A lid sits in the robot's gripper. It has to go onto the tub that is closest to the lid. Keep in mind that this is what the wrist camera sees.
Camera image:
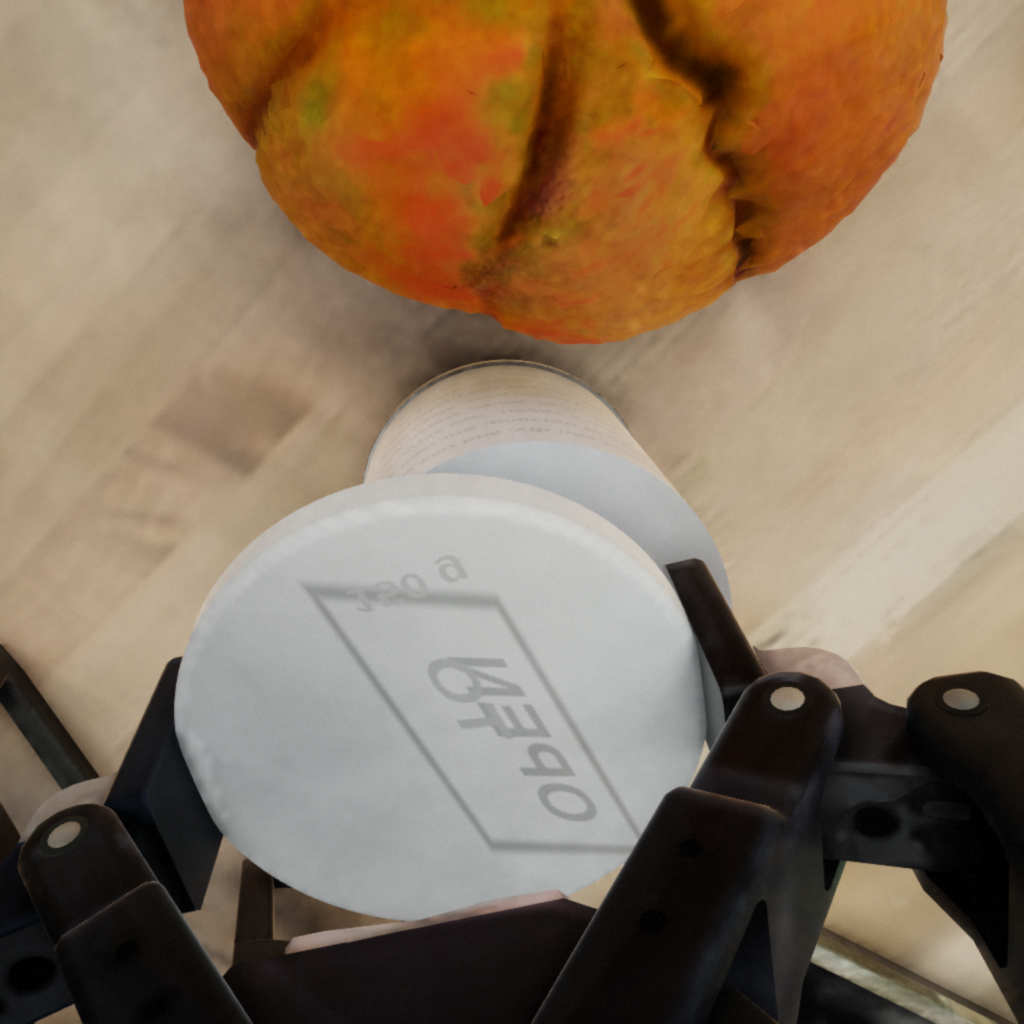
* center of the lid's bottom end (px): (445, 702)
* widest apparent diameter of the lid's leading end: 512 px
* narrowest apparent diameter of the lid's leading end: 412 px
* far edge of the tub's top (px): (547, 810)
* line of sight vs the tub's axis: 26°
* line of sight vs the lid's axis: 38°
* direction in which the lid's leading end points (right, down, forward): [-0.06, -0.44, 0.90]
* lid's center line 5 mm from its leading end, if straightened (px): (445, 719)
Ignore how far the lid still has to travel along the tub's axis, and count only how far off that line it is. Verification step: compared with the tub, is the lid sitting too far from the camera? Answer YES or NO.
NO
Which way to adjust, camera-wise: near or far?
Far.
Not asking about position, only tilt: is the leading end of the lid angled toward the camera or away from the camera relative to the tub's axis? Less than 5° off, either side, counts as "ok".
toward
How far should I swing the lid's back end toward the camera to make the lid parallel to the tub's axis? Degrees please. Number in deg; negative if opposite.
9
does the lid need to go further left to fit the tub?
no
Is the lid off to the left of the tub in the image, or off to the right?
It's off to the left.
